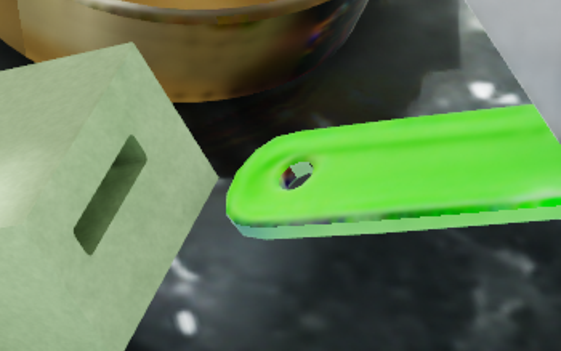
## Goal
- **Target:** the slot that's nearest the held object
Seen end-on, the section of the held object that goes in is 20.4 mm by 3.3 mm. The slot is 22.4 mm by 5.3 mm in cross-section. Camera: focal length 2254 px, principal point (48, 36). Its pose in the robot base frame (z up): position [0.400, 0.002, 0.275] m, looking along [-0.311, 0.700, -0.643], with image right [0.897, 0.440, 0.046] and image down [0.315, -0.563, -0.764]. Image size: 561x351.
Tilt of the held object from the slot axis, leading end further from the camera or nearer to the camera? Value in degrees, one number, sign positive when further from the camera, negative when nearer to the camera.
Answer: -0.4
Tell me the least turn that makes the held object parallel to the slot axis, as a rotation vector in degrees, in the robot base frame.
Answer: [-1, -3, 1]
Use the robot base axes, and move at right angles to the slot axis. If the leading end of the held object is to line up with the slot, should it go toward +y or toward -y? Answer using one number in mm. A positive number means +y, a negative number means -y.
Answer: -10.1
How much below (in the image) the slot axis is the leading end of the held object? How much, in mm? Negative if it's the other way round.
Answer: 2.4
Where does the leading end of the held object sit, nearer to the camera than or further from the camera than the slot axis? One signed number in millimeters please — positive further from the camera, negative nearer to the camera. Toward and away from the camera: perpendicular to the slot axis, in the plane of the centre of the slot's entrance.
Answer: 13.4
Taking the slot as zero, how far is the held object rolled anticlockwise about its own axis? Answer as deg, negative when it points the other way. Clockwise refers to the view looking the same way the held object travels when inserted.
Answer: 5.4
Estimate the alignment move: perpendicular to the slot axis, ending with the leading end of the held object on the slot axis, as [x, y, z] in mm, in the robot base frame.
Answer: [-5.2, -10.1, 7.5]
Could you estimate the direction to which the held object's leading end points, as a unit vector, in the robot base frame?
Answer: [-0.85, 0.03, -0.52]
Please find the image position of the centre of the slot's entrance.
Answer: (111, 194)
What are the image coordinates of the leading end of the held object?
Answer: (234, 189)
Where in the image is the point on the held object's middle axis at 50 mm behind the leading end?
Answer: (542, 161)
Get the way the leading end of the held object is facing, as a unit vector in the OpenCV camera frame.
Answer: [-0.78, 0.12, 0.62]
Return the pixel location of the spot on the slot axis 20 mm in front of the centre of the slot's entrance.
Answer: (221, 175)
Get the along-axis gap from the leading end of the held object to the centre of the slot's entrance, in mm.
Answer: 12.6 mm
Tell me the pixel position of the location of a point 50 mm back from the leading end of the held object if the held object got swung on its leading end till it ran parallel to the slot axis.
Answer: (537, 139)
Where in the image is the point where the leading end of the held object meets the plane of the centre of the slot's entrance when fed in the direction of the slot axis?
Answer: (167, 200)
